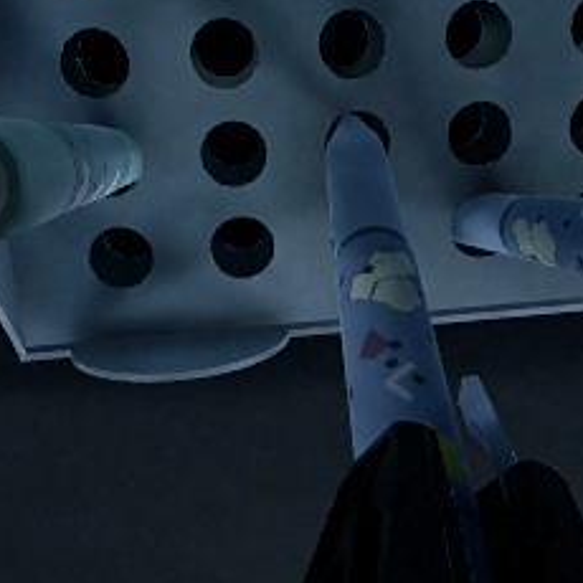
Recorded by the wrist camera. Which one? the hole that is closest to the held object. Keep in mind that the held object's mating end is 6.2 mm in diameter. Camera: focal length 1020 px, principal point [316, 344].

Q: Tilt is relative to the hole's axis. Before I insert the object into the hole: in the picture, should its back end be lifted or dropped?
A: Lifted

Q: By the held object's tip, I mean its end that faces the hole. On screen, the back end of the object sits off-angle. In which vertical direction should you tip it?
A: Up

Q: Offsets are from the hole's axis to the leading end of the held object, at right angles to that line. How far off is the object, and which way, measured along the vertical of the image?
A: 4.5 mm toward the top

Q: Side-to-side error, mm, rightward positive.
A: -1.7 mm

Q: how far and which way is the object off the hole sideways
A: 1.7 mm left
